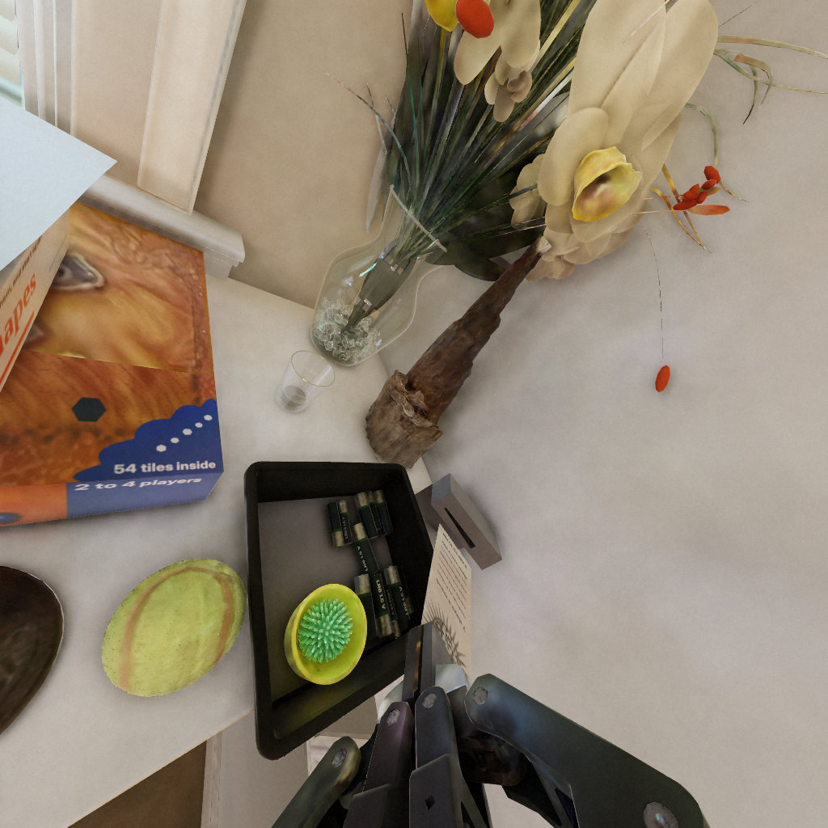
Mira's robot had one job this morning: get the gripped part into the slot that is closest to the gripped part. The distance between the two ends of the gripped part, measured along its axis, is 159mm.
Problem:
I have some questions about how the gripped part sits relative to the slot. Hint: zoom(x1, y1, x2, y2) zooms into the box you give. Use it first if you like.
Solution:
zoom(260, 498, 590, 828)
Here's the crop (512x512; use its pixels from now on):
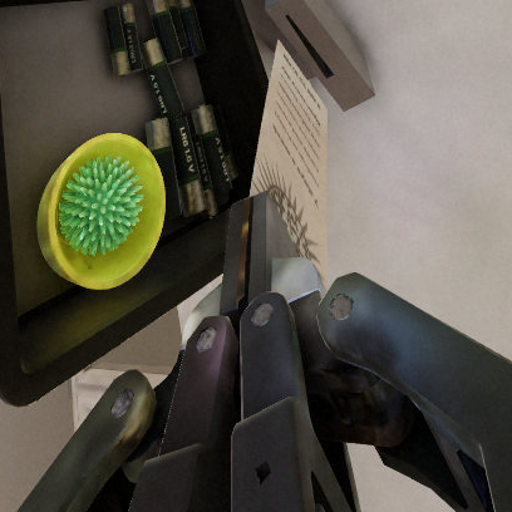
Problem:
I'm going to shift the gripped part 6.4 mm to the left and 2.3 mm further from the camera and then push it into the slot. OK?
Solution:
Not yet. That move goes the wrong way. Swing the gripped part's tail end 3° to the right and 15° further from the camera, pivoting on its leading end. Move the gripped part 6.4 mm to the right and 2.3 mm further from the camera. Then slide it straight in.
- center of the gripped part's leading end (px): [302, 74]
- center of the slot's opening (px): [310, 45]
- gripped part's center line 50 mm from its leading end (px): [299, 115]
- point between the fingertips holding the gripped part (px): [264, 226]
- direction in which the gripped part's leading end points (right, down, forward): [0.17, 0.01, 0.99]
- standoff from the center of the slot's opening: 32.0 mm
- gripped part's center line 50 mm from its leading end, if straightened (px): [306, 138]
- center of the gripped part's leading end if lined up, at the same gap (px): [313, 76]
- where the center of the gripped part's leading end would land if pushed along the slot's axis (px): [300, 43]
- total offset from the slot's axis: 6.8 mm
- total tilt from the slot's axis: 15°
